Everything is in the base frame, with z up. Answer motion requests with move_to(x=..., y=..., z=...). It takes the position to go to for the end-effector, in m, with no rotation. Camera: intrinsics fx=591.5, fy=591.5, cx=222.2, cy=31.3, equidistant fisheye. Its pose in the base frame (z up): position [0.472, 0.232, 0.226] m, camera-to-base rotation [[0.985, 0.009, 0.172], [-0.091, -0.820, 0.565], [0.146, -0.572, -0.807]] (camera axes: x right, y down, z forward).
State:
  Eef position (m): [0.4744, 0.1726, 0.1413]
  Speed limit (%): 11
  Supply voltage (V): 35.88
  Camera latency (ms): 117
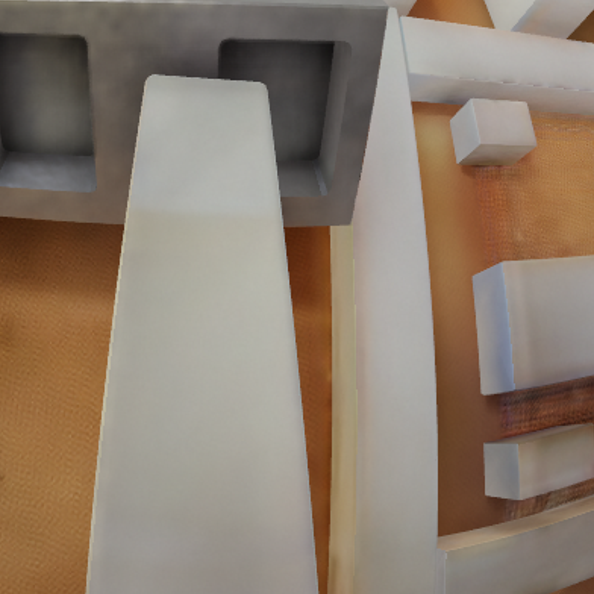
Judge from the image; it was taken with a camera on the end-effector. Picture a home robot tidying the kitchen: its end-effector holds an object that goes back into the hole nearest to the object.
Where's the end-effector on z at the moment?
0.1413

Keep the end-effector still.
move_to(x=0.4744, y=0.1726, z=0.1413)

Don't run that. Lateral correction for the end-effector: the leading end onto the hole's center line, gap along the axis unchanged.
move_to(x=0.4956, y=0.1721, z=0.1453)

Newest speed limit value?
11%
